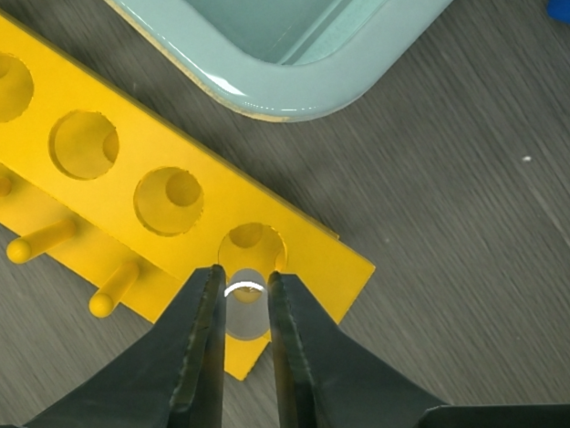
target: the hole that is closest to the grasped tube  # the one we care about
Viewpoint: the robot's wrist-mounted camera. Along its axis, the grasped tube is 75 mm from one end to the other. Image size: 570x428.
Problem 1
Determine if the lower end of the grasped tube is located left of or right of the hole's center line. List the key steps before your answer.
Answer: Leading end at (247, 285), hole at (253, 257)
Gap along the axis ≈ 2.2 mm
Pushed straight in, it lands at (247, 284)
Its miss has a component of 6.1 px left
Scale that way ≈ 3.16 px/mm
Offset = 6.1 / 3.16 = 1.9 mm
=> left

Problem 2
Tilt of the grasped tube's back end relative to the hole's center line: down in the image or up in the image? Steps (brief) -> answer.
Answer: Leading end at (247, 285)
50 mm back along its center line: (246, 300)
If it were straight, that would be at (254, 325)
The difference has a component of 24.4 px up in the image
At about 4.13 px/mm, that's 24.4 / 4.13 = 5.9 mm
Its back end leans asin(5.9 / 50) = 7° that way, so its leading end points down in the image
=> up

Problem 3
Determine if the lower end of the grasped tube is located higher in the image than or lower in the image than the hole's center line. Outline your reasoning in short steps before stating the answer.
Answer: Leading end at (247, 285), hole at (253, 257)
Gap along the axis ≈ 2.2 mm
Pushed straight in, it lands at (247, 284)
Its miss has a component of 27.2 px down in the image
Scale that way ≈ 3.16 px/mm
Offset = 27.2 / 3.16 = 8.6 mm
=> lower

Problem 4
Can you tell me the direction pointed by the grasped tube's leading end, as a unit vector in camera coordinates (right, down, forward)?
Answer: [0.00, 0.10, 1.00]
